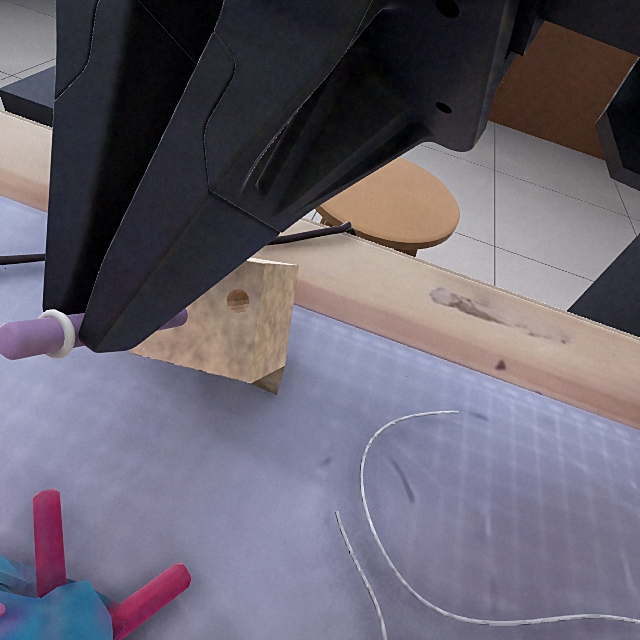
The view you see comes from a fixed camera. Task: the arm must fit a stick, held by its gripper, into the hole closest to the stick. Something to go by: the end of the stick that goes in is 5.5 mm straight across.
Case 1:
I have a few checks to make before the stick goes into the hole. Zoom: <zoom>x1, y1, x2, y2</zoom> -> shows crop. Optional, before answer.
<zoom>150, 260, 290, 400</zoom>
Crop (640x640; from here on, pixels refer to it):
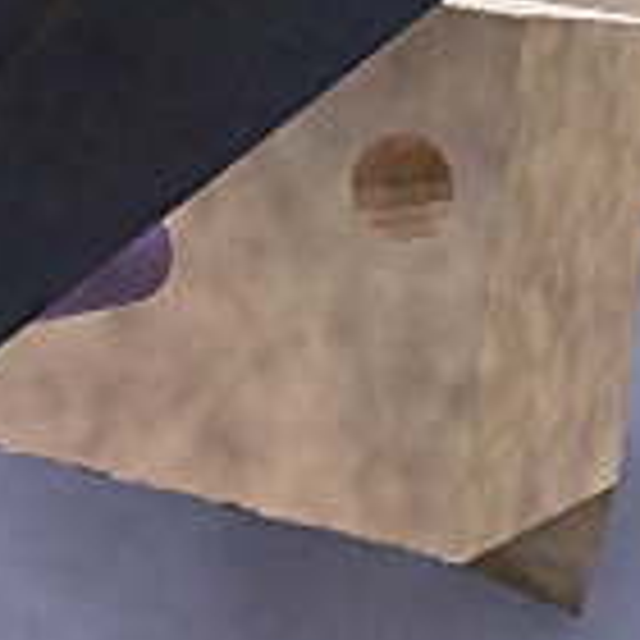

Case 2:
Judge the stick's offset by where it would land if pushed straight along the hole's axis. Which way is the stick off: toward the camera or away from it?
Away from the camera, 1.2 mm.

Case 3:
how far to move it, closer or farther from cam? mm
closer, 1.2 mm

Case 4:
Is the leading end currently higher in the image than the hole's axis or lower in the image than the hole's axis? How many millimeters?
Lower, 1.3 mm

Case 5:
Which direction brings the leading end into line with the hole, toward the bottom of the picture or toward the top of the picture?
Up

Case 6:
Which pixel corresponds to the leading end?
[136, 246]

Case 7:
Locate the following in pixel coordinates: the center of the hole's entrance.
[401, 190]

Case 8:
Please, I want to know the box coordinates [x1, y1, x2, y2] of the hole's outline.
[350, 132, 453, 246]

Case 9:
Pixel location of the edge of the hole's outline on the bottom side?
[409, 247]

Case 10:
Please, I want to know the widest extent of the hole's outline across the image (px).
116 px

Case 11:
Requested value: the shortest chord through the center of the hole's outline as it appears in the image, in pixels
102 px

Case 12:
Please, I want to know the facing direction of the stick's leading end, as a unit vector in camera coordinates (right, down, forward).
[0.33, -0.12, 0.94]

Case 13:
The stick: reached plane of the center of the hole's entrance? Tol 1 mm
No

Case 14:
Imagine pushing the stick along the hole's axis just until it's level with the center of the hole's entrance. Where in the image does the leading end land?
[387, 212]
